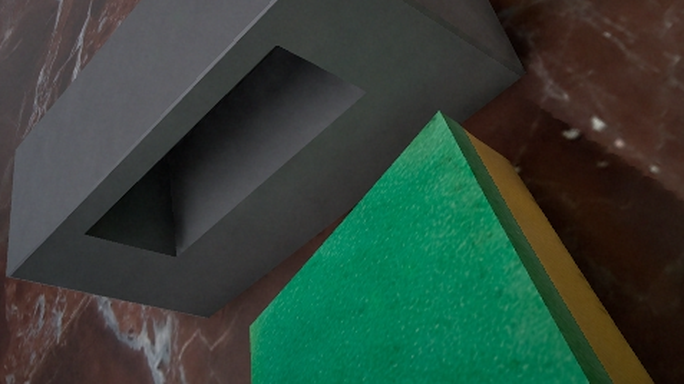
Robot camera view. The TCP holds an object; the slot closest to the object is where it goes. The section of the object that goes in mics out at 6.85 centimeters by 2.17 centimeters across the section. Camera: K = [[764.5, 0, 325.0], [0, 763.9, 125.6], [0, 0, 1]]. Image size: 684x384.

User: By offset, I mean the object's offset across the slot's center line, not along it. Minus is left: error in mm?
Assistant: 31 mm
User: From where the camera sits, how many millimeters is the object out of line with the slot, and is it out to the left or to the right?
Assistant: 31 mm, to the right
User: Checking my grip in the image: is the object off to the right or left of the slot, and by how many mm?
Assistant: Right, 31 mm
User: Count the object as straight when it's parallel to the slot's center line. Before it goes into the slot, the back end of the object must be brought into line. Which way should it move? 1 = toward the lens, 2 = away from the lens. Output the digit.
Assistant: 2
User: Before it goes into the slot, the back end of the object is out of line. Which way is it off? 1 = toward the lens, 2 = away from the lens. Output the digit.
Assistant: 1
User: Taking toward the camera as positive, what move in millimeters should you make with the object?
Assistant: 13 mm
